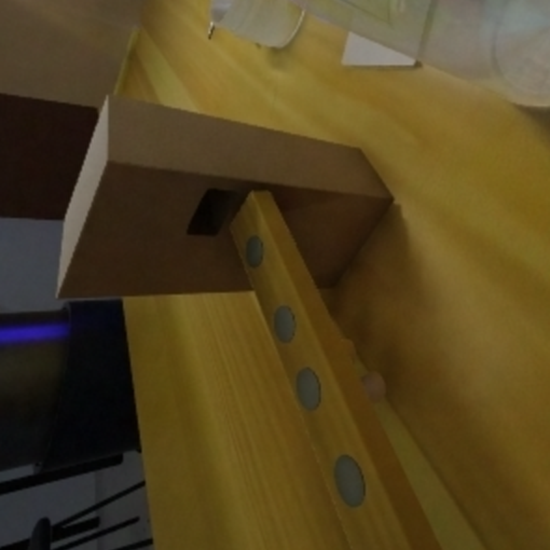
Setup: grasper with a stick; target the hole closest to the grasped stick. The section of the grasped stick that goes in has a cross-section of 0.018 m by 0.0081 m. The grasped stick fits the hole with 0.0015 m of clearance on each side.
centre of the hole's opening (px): [211, 213]
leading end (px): [249, 208]
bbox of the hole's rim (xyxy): [184, 187, 239, 236]
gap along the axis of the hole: 3.0 mm
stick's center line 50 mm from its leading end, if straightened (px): [293, 343]
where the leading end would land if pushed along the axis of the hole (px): [247, 202]
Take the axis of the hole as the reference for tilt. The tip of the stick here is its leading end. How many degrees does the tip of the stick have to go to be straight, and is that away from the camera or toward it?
8°, away from the camera
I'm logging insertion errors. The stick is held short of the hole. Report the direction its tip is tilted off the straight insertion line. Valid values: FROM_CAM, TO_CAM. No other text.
TO_CAM
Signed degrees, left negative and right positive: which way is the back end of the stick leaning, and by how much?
+4°
